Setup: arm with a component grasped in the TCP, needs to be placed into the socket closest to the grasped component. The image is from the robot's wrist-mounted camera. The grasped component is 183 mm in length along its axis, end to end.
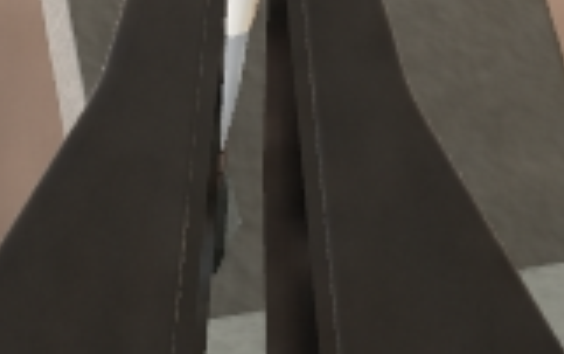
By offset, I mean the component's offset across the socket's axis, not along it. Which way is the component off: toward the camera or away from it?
Away from the camera, 2.5 mm.
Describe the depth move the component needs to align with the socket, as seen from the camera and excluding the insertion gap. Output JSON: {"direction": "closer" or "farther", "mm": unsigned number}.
{"direction": "closer", "mm": 2.5}
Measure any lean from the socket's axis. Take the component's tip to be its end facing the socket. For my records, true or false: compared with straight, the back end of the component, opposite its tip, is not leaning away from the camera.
True
